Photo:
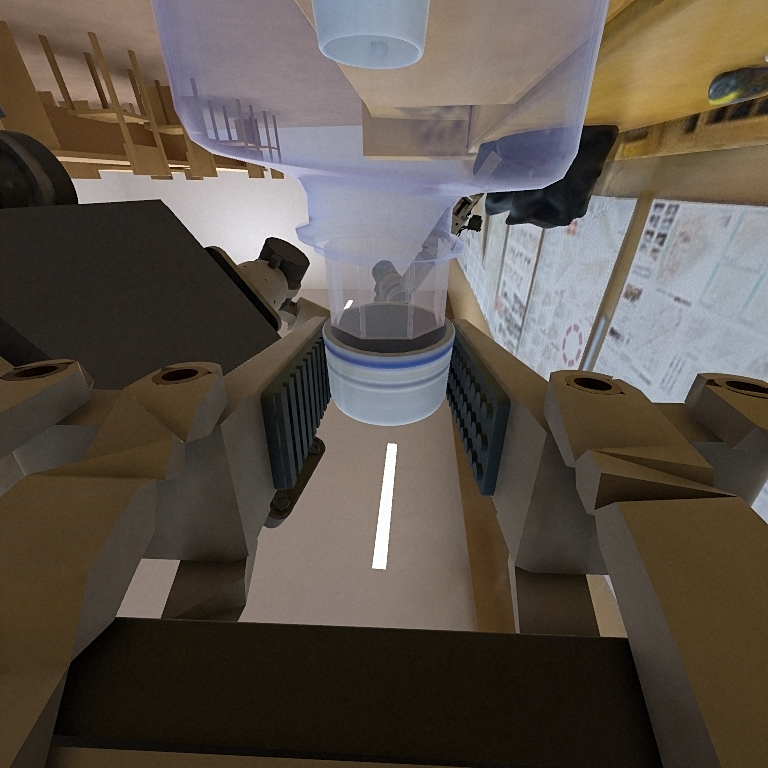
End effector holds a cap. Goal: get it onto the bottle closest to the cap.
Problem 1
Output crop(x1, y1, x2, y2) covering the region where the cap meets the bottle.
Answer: crop(270, 230, 490, 450)
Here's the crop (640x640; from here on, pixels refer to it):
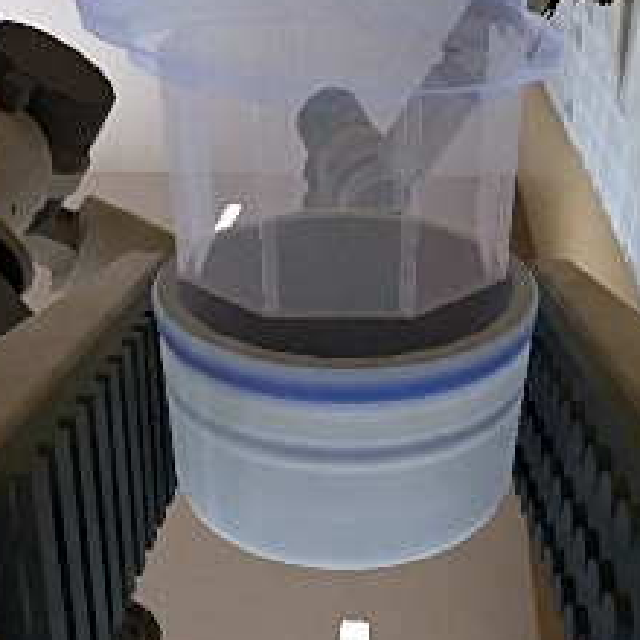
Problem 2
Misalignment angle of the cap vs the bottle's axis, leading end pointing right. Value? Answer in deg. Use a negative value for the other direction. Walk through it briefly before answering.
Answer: Leading end at x=345, y=276
20 mm back along its center line: x=343, y=461
If it were straight, that would be at x=346, y=466
The difference has a component of 2.9 px left
At about 9.98 px/mm, that's 2.9 / 9.98 = 0.3 mm
Its rear end leans asin(0.3 / 20) = 1° that way, so its leading end points right
=> 1
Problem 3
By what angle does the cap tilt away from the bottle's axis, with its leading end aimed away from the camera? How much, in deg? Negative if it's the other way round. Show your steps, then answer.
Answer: Leading end at x=345, y=276
20 mm back along its center line: x=343, y=461
If it were straight, that would be at x=346, y=466
The difference has a component of 4.5 px away from the camera
At about 5.42 px/mm, that's 4.5 / 5.42 = 0.8 mm
Its rear end leans asin(0.8 / 20) = 2° that way, so its leading end points towards the camera
=> -2
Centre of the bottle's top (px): x=345, y=254
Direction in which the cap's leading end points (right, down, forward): [0.00, -0.83, -0.56]
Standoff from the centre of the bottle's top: 2.6 mm
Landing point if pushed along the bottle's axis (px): x=345, y=248
